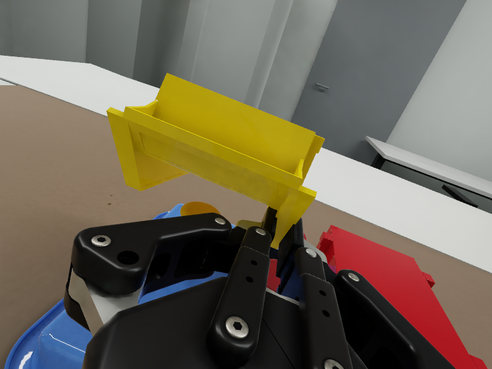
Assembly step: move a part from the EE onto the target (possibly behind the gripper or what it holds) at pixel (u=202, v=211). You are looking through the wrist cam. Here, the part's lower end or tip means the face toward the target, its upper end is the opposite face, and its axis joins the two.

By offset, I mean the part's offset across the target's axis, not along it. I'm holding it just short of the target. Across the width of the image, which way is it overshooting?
To the right.
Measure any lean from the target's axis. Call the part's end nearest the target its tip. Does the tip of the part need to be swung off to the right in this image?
Yes.
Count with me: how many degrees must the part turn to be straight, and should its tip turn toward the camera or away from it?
12 degrees, away from the camera.
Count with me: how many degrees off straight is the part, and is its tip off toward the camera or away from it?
12 degrees, toward the camera.
